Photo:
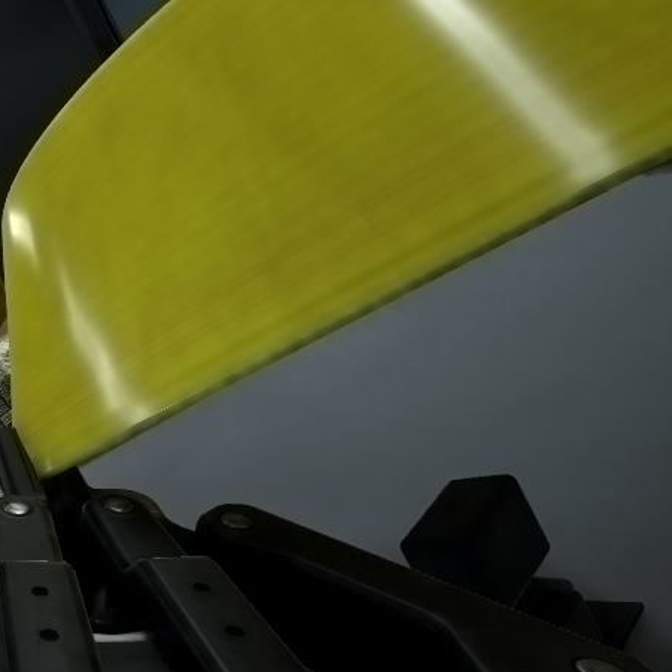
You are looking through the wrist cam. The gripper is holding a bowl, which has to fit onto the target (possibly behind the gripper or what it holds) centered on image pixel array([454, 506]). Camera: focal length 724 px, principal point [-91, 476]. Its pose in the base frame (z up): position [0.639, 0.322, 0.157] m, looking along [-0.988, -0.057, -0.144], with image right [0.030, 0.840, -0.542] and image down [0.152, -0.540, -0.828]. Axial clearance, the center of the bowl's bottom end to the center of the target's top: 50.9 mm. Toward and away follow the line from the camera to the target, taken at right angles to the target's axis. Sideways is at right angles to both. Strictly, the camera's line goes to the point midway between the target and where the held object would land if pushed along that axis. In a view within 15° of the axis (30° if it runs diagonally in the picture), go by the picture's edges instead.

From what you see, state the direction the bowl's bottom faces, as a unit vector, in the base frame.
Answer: [0.24, -0.09, -0.97]

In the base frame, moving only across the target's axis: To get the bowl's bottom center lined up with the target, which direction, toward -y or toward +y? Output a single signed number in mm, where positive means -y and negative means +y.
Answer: 2

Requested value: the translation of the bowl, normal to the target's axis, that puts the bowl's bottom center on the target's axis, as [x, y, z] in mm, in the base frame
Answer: [1.2, -2.5, 0.0]

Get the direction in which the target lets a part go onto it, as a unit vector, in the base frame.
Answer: [0.00, 0.00, -1.00]

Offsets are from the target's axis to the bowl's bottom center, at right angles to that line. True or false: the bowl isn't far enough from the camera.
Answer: False

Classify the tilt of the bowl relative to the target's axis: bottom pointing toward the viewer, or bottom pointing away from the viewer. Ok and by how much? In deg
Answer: 15° toward

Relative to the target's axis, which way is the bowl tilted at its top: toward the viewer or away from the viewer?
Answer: away

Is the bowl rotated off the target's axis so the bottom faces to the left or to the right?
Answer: right

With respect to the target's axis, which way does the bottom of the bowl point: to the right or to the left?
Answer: right

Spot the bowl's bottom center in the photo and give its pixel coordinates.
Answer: [363, 317]

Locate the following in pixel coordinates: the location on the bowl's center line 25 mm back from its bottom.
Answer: [307, 224]

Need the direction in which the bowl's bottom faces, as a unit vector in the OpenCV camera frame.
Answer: [0.46, 0.89, -0.09]

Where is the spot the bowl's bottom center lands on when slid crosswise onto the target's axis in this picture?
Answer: [357, 323]

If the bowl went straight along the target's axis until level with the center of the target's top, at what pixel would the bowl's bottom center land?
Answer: [459, 500]
